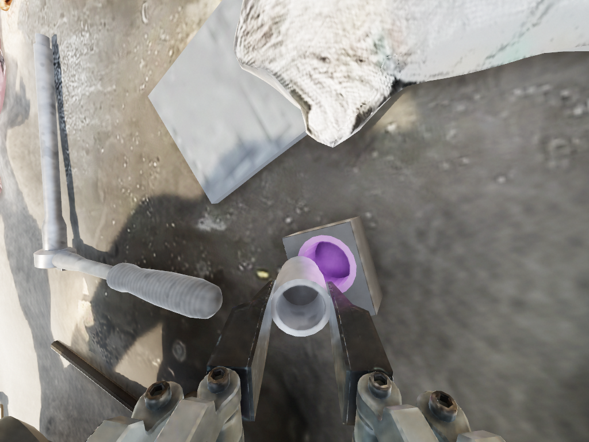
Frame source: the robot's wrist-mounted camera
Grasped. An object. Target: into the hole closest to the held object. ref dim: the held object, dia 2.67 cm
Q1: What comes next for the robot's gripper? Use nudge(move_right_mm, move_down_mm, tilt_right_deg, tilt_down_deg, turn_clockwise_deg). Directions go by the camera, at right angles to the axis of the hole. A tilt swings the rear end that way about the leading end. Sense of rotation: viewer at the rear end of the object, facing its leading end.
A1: nudge(11.2, -3.7, -25, 0, 0)
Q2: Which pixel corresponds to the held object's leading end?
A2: [300, 275]
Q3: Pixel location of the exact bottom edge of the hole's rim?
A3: [324, 289]
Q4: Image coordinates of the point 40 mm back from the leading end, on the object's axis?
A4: [300, 308]
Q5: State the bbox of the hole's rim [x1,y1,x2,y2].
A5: [302, 241, 349, 290]
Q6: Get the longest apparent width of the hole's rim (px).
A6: 51 px
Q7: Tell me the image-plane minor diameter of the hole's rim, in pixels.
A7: 44 px
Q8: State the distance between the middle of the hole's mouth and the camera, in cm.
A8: 15.7 cm
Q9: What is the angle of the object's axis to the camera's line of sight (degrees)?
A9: 20°
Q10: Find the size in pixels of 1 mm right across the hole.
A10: 1.5
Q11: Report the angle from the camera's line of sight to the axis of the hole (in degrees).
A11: 26°
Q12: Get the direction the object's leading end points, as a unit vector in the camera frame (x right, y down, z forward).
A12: [0.01, -0.14, 0.99]
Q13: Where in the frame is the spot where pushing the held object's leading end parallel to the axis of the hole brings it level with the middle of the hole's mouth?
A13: [308, 269]
